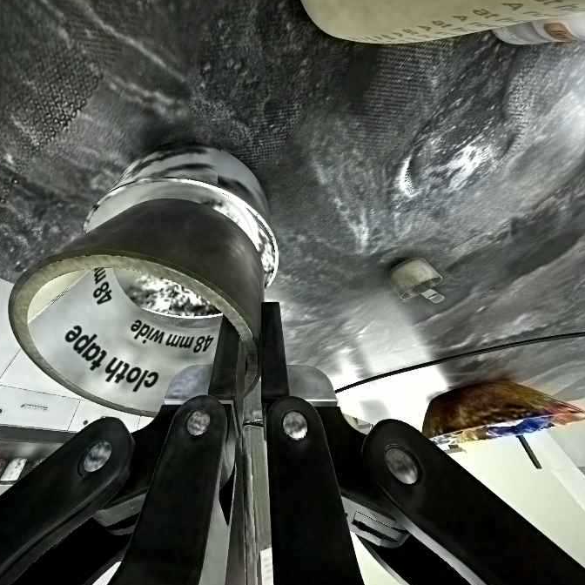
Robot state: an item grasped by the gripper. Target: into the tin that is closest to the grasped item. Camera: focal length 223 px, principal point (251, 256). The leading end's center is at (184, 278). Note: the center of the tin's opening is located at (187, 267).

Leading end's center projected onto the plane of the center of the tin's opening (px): (189, 254)
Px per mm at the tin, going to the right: 1.6
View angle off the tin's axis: 46°
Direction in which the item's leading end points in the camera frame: [0.05, -0.49, 0.87]
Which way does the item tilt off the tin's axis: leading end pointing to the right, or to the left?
Right
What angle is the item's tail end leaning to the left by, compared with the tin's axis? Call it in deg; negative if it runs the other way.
10
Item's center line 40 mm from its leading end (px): (152, 336)
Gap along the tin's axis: 19.5 mm
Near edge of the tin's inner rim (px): (203, 186)
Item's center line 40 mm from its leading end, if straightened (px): (169, 349)
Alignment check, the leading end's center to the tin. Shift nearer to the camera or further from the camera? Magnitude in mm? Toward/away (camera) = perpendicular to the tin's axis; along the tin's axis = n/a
Further, 11.6 mm
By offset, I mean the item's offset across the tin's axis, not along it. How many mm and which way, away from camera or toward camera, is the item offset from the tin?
11.6 mm toward the camera.
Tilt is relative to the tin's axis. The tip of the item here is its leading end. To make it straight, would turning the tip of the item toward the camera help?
Yes
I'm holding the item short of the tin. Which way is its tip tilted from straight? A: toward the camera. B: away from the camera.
B
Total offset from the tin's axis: 11.6 mm
